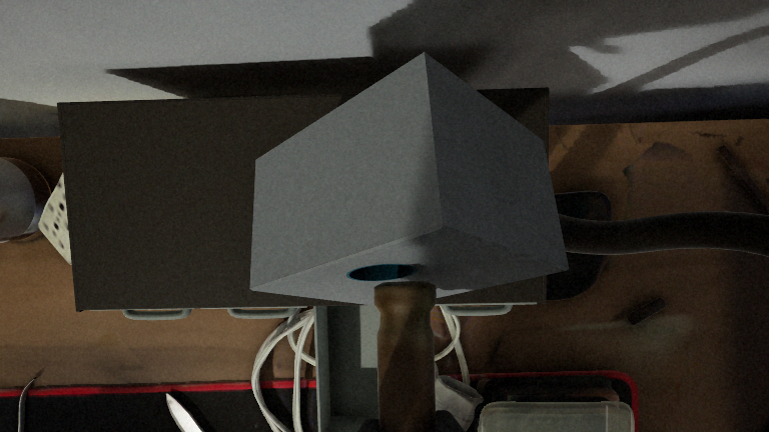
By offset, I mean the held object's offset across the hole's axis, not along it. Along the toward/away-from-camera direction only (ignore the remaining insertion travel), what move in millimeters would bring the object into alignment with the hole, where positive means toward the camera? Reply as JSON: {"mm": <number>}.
{"mm": -2.3}

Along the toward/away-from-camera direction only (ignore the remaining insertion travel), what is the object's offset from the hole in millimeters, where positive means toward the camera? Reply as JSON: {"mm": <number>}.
{"mm": 2.3}

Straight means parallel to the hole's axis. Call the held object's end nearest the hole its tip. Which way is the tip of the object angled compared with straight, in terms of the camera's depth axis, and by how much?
Toward the camera, 11°

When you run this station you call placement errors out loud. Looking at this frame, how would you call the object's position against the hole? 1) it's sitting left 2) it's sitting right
2

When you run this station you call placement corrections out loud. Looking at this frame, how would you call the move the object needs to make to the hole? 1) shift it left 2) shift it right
1
